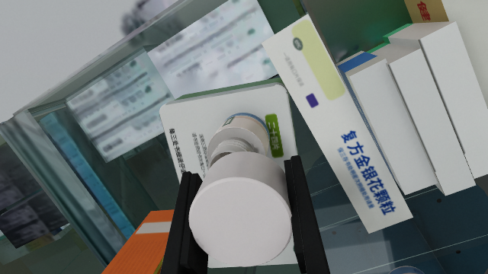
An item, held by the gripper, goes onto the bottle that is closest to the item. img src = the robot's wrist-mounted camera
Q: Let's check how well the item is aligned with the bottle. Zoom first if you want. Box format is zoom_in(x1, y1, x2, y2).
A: zoom_in(180, 110, 330, 260)
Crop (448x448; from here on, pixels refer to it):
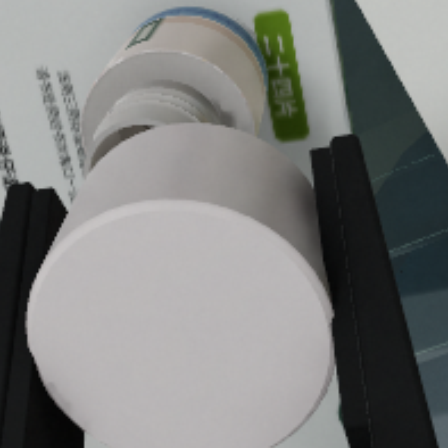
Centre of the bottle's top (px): [145, 178]
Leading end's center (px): [198, 242]
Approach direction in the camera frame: [0.15, -0.33, 0.93]
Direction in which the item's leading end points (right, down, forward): [0.10, -0.32, 0.94]
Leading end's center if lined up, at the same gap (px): [94, 286]
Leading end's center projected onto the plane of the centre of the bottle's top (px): [228, 140]
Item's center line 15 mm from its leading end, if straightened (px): [182, 295]

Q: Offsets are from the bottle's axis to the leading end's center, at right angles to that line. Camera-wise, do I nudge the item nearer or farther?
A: farther

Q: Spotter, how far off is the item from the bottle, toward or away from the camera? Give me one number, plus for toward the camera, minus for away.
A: +14.6 mm

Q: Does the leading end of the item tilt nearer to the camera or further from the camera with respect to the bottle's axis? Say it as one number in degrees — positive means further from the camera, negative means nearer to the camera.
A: 1

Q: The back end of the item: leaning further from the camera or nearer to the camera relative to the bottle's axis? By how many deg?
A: 1° nearer
